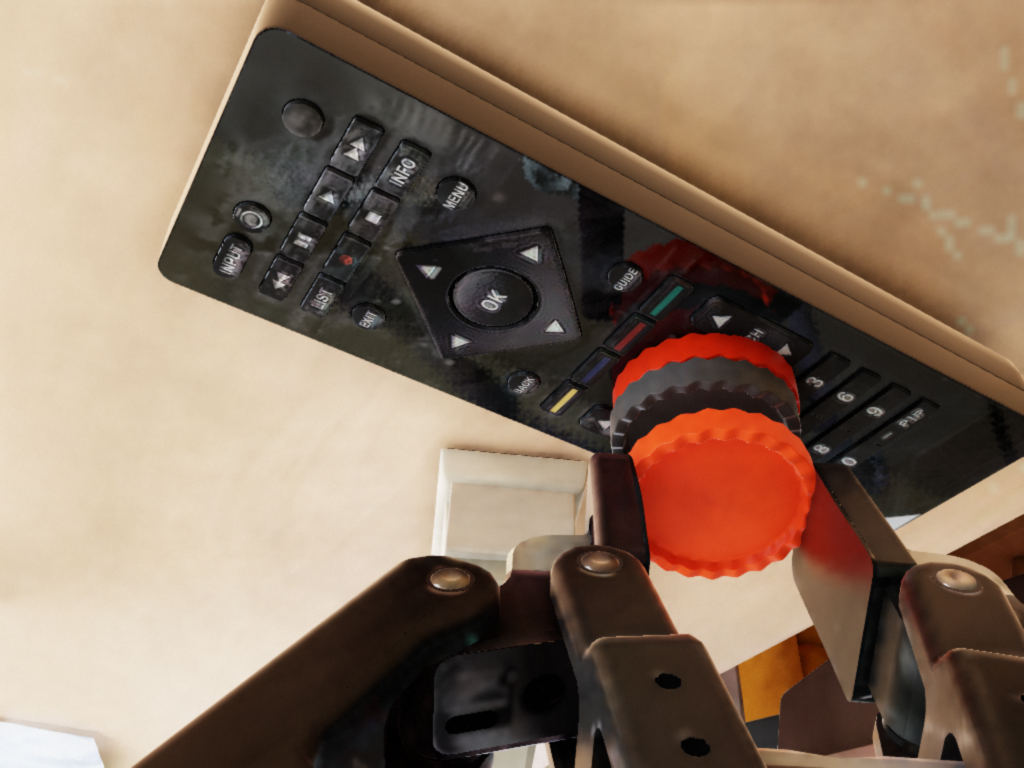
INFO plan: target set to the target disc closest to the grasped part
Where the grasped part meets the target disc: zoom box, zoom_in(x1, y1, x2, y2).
zoom_in(570, 260, 970, 660)
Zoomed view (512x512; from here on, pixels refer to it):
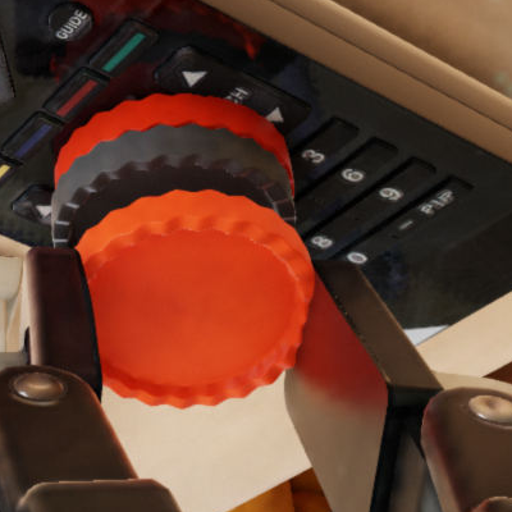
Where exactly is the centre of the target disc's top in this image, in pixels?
(172,236)
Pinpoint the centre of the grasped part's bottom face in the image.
(184,287)
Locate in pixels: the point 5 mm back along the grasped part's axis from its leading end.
(188,312)
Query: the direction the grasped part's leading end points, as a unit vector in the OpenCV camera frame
[0.05, -0.58, 0.82]
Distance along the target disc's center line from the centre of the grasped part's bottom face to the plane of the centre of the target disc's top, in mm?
9 mm
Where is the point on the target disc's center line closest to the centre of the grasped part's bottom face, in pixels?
(178,288)
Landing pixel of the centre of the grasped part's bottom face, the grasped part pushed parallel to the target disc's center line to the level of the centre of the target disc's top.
(178,235)
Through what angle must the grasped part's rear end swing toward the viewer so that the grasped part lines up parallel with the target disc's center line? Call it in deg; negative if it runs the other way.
-14
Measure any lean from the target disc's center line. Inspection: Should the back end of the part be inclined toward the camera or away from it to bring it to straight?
The back end should be inclined 14° away from the camera.
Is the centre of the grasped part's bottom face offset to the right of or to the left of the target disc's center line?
Right
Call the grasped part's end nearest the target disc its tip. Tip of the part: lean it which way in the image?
Right
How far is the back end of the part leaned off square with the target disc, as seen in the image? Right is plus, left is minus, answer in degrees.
2°
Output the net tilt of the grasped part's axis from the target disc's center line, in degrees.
14
